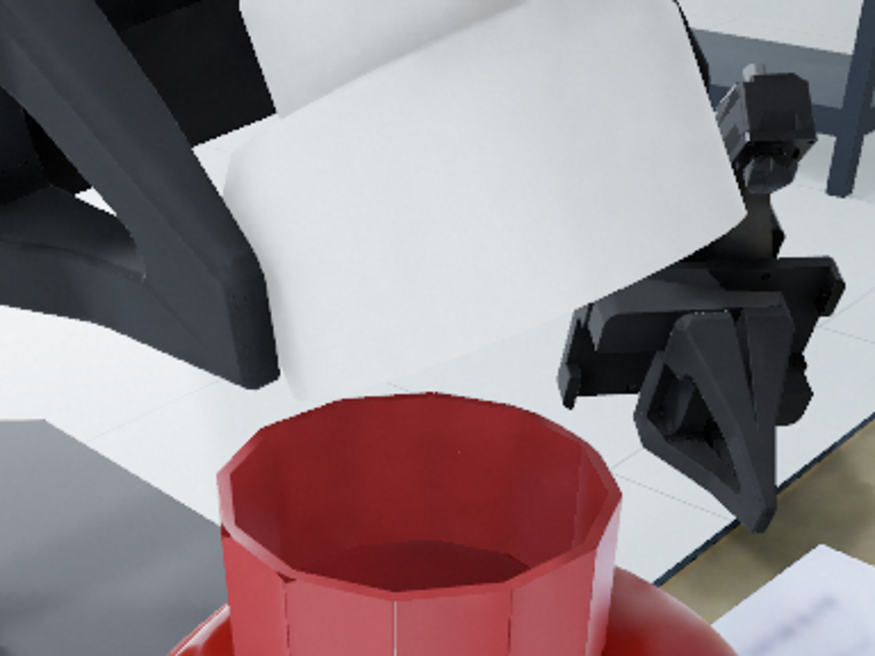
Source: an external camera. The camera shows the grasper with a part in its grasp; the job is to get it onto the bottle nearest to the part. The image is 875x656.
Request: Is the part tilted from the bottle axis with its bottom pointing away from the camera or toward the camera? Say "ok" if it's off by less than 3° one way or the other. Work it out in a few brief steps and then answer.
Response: If it were straight, the part would be seen about 67° from end-on
It's seen about 85° from end-on
Its top leans 85 - 67 = 18° away from the camera, so its bottom points toward the camera
Answer: Toward
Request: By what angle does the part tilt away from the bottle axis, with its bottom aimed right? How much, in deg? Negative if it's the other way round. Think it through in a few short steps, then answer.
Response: Bottom at (509, 306)
20 mm back along its center line: (432, 96)
If it were straight, that would be at (519, 84)
The difference has a component of 86.3 px left
At about 11.31 px/mm, that's 86.3 / 11.31 = 7.6 mm
Its top leans asin(7.6 / 20) = 22° that way, so its bottom points right
Answer: 22
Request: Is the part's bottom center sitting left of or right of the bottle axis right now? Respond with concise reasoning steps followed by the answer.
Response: Bottom at (509, 306), bottle at (415, 482)
Gap along the axis ≈ 16.2 mm
Pushed straight on, it lands at (502, 455)
Its miss has a component of 86.0 px right
Scale that way ≈ 9.78 px/mm
Offset = 86.0 / 9.78 = 8.8 mm
Answer: Right
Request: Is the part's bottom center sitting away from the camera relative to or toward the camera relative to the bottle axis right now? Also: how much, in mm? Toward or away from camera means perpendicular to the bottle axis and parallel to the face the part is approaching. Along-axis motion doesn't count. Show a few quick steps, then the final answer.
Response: Bottom at (509, 306), bottle at (415, 482)
Gap along the axis ≈ 16.2 mm
Pushed straight on, it lands at (502, 455)
Its miss has a component of 28.5 px away from the camera
Scale that way ≈ 4.93 px/mm
Offset = 28.5 / 4.93 = 5.8 mm
Answer: Away, 5.8 mm
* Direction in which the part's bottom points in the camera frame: [0.38, 0.87, 0.31]
